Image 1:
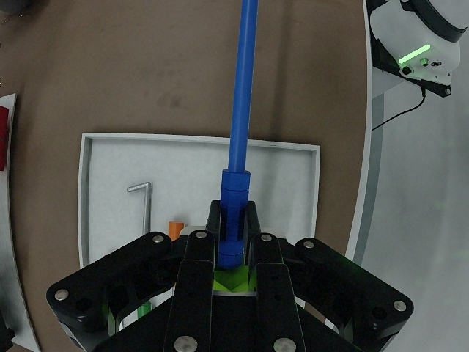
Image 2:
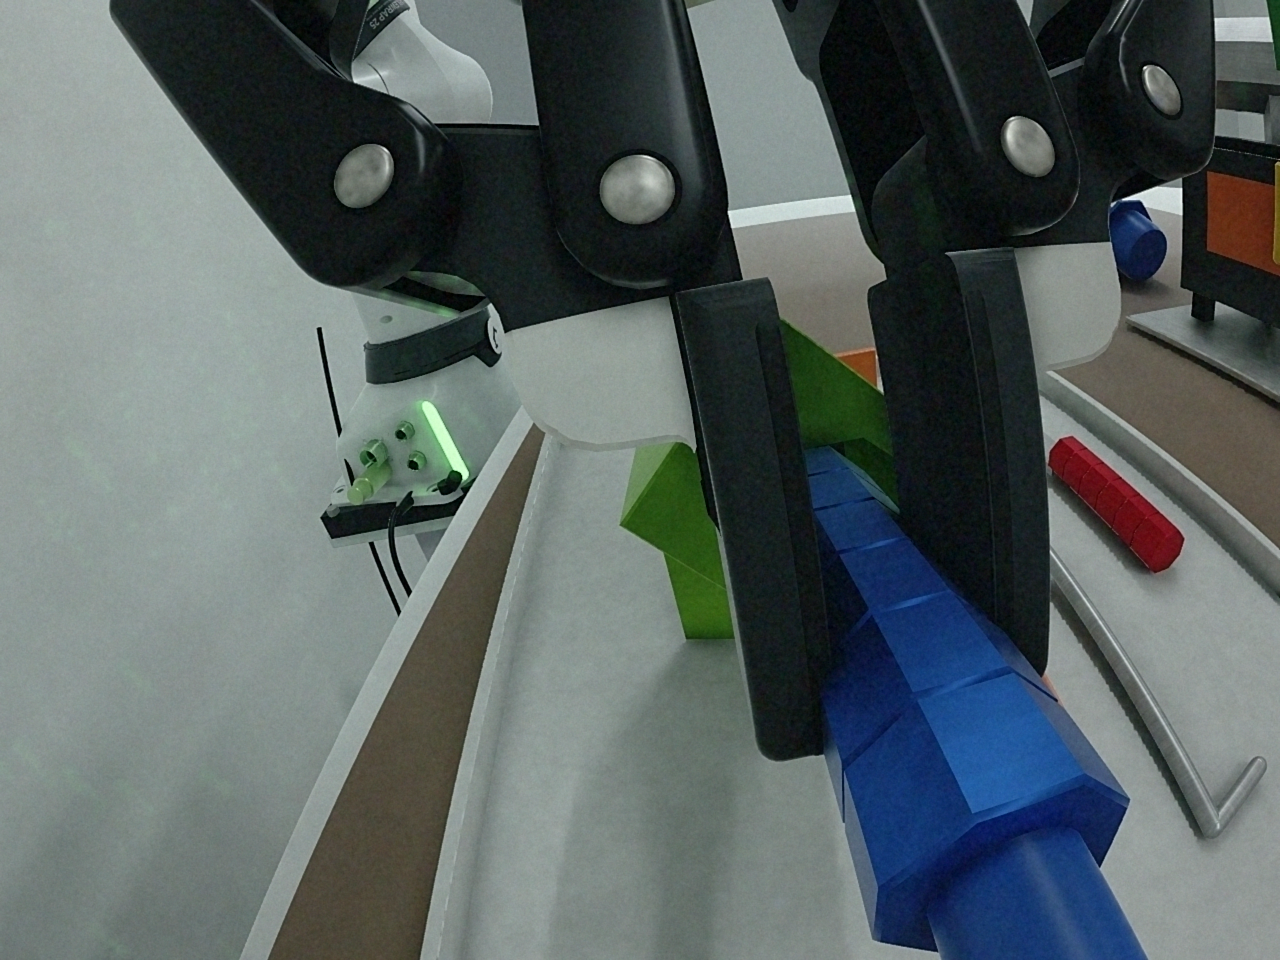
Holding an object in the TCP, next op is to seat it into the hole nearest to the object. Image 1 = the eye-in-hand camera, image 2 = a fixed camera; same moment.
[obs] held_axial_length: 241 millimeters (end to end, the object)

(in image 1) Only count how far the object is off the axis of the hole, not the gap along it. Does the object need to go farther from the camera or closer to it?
Farther from the camera, by 1.8 mm.
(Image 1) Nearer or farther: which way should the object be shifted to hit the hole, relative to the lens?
Farther
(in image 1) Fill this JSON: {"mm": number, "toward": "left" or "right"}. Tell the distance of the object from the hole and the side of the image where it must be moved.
{"mm": 5.9, "toward": "left"}
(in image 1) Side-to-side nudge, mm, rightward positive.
-5.9 mm
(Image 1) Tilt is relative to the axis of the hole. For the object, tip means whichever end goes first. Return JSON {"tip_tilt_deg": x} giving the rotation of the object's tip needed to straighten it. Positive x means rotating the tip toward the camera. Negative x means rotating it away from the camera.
{"tip_tilt_deg": -4}
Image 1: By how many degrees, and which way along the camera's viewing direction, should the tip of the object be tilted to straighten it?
4° away from the camera
